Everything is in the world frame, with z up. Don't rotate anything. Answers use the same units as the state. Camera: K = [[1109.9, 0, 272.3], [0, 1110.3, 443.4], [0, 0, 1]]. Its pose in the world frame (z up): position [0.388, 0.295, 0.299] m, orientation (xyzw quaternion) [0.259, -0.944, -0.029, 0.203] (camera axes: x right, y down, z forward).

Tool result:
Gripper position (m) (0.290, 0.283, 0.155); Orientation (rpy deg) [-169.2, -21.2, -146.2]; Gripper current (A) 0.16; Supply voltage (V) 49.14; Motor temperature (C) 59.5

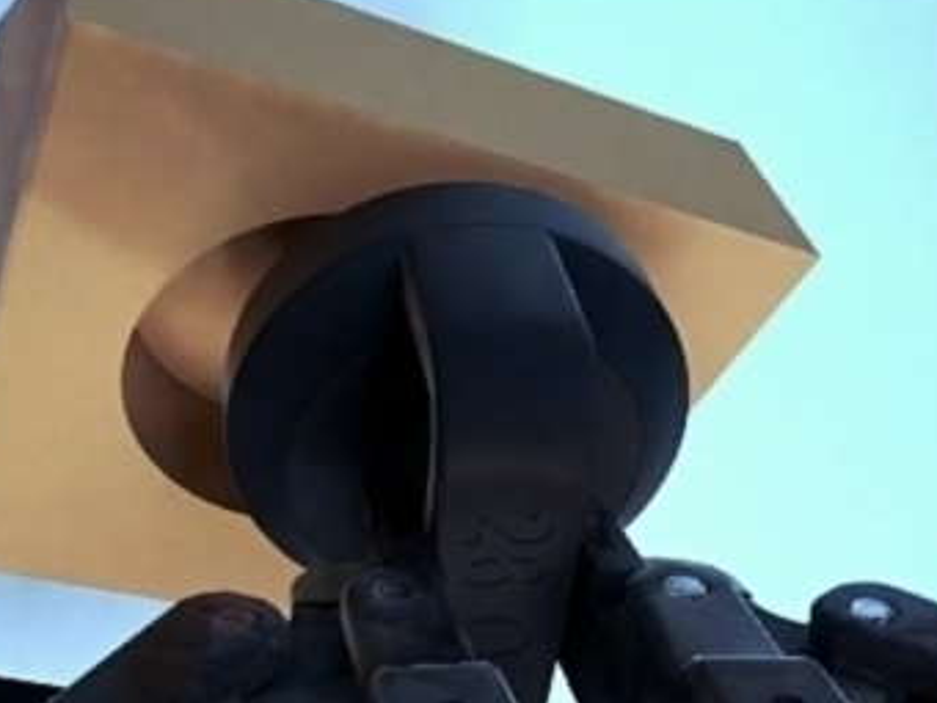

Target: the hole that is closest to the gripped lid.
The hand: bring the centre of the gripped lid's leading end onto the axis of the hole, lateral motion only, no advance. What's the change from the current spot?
(0.008, 0.016, -0.011)
